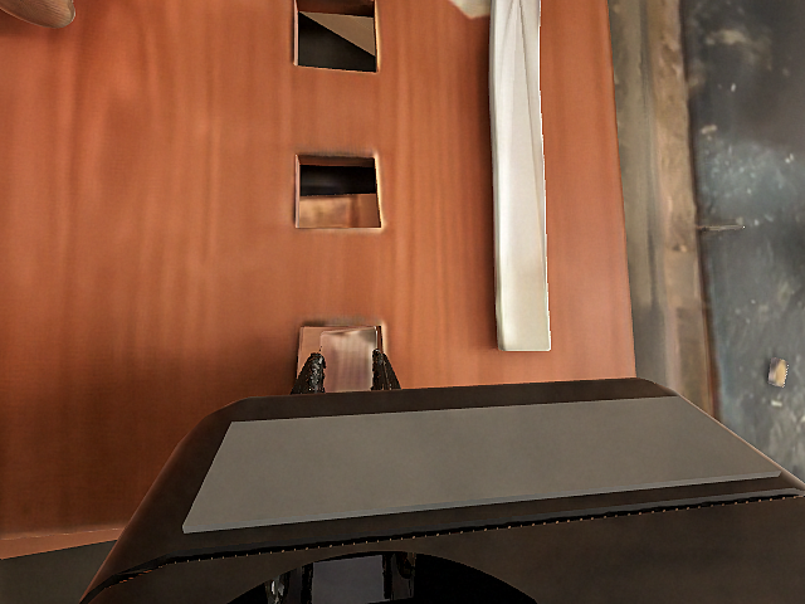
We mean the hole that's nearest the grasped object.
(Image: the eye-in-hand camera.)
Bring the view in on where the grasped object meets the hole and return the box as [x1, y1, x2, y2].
[220, 250, 430, 460]
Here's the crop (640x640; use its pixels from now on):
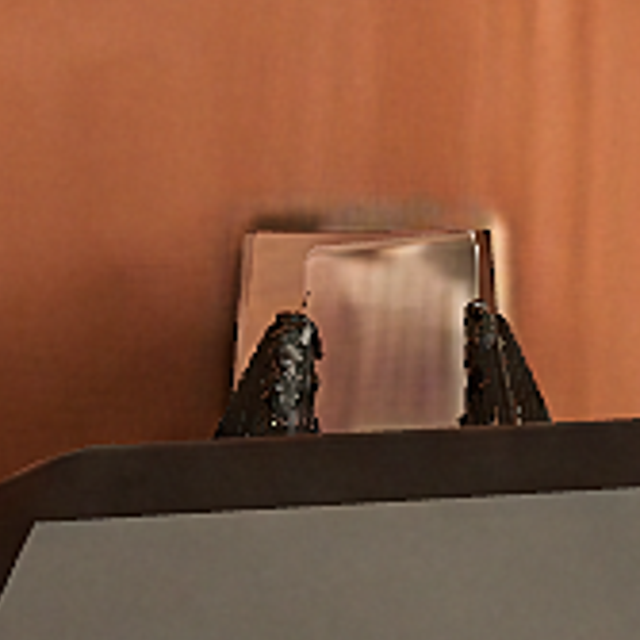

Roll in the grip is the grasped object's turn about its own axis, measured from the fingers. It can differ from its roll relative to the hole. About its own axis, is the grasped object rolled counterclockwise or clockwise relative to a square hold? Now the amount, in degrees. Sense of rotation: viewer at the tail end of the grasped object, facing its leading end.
counterclockwise, 1°

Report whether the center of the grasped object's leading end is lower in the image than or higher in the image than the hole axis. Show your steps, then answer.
Leading end at (390, 360), hole at (367, 343)
Gap along the axis ≈ 4.2 mm
Pushed straight in, it lands at (390, 356)
Its miss has a component of 14.1 px down in the image
Scale that way ≈ 7.57 px/mm
Offset = 14.1 / 7.57 = 1.9 mm
Final answer: lower
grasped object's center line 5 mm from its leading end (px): (389, 372)
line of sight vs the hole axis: 6°
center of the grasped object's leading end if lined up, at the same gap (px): (366, 346)
